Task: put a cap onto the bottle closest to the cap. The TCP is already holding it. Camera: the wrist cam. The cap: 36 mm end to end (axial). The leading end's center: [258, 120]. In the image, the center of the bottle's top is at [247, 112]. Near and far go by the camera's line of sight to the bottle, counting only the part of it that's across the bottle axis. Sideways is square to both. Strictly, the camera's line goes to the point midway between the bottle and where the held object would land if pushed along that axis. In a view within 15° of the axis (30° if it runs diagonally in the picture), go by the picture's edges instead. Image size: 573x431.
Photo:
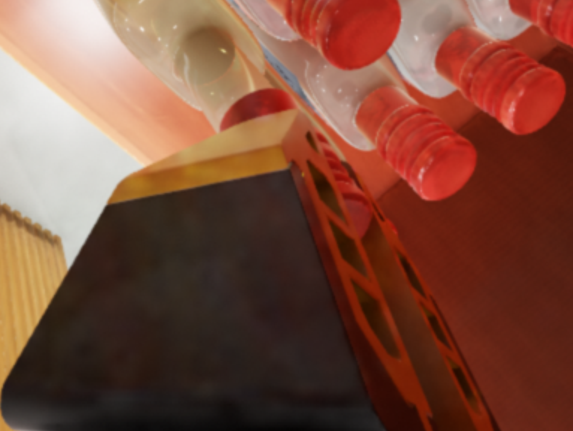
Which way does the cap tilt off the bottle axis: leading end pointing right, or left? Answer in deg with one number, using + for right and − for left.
+5

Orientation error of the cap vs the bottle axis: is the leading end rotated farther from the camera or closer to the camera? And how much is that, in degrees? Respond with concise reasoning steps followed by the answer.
If it were straight, the cap would be seen about 42° from end-on
It's seen about 47° from end-on
Its back end leans 47 - 42 = 5° farther from the camera, so its leading end points closer to the camera
So: 5° closer

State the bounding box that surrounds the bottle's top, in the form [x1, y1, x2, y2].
[213, 80, 280, 143]

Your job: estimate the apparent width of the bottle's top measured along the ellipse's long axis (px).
74

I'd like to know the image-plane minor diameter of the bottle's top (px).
56

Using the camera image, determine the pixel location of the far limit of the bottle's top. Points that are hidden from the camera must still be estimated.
[263, 134]

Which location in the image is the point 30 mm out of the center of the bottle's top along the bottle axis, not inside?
[303, 187]

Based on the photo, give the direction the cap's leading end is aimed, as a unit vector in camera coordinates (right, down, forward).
[-0.35, -0.56, 0.75]

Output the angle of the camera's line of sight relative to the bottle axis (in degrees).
41

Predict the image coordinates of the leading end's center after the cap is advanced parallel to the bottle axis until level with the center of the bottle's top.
[251, 112]
